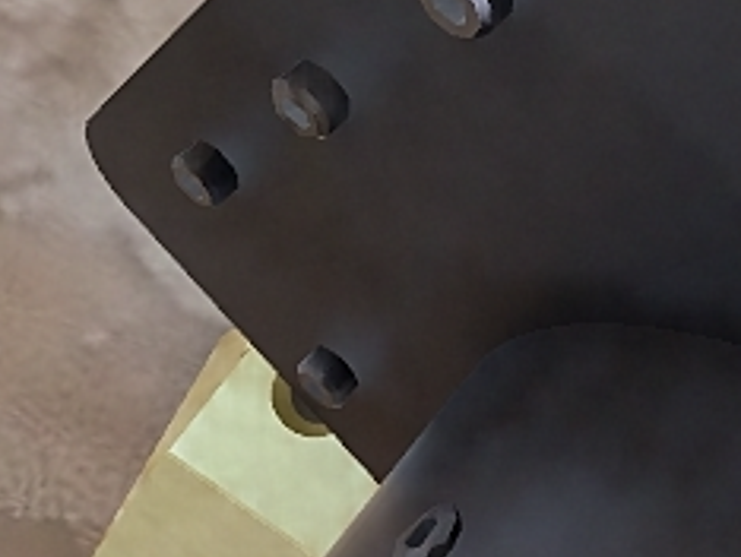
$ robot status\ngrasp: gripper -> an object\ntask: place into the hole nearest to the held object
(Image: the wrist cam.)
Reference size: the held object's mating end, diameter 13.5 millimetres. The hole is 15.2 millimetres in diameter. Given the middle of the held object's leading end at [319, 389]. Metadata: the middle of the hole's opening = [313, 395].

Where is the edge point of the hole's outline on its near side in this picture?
[288, 428]
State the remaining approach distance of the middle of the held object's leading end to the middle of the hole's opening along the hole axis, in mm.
2 mm
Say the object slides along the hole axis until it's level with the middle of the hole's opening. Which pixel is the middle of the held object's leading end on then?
[315, 395]
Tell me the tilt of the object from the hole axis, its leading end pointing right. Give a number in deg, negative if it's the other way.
-13.3
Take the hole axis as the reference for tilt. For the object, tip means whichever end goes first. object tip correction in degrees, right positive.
13.3
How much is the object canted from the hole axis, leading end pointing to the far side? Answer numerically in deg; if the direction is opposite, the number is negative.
12.3
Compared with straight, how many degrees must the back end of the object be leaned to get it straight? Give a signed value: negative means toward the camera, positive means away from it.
+12.3°
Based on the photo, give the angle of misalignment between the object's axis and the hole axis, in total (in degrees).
18.1
